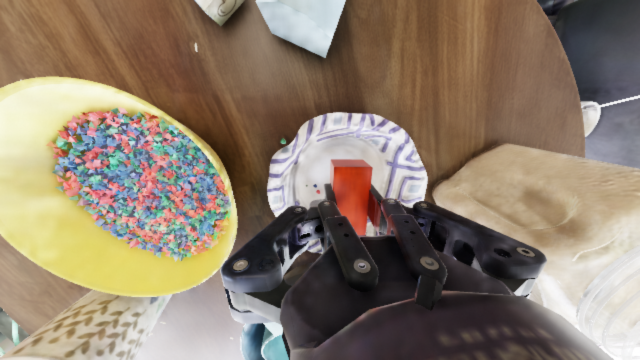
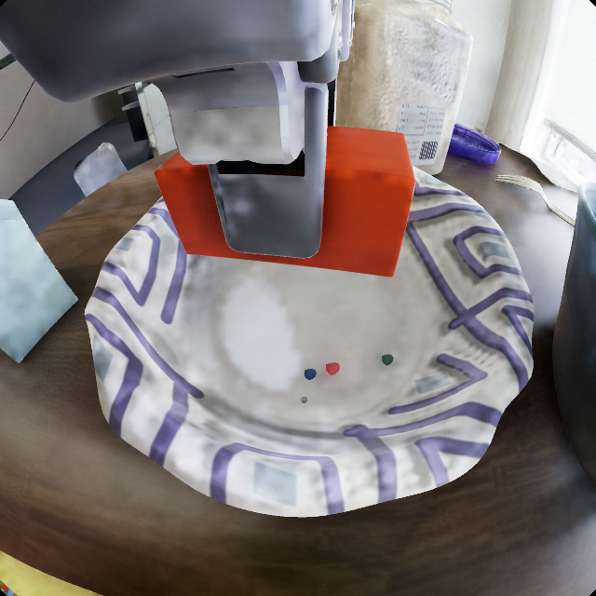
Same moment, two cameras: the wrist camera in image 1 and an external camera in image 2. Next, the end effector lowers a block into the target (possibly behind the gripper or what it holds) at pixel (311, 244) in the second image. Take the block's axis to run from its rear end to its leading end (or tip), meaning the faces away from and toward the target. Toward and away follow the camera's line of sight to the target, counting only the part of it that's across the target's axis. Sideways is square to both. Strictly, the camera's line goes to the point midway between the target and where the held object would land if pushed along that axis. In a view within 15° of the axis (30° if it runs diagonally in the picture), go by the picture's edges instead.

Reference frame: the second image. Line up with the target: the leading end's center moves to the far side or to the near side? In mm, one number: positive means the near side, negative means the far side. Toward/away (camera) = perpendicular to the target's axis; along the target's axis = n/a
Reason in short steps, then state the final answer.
The second image: leading end at (293, 231), target at (311, 244)
The first image: leading end at (345, 190), target at (345, 193)
Let g be the gap along the axis, d the offset away from the second image's camera, and s the offset to the right in the second image
s ≈ -5.6 mm
In the second image it looks 3.7 mm out along the axis: 0.76 g + 0.65 d + 0.03 s = 3.7
In the first image it looks 0.8 mm across the axis (right is positive): 0.98 d - 0.22 s = 0.8
Solving: g = 5.5 mm, d = -0.4 mm
Final answer: -0.4
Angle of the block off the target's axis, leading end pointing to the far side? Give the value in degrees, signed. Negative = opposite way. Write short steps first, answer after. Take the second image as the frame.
If it were straight, the block would be seen about 52° from end-on
It's seen about 52° from end-on
Its rear end leans 52 - 52 = 0°
Final answer: 0
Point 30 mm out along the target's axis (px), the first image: (351, 208)
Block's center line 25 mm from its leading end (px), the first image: (350, 201)
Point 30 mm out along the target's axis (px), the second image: (314, 154)
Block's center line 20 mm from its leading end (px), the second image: (287, 170)
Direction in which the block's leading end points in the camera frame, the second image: [0.06, 0.62, 0.78]
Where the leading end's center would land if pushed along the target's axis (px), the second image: (293, 245)
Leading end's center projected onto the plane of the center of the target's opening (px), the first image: (344, 188)
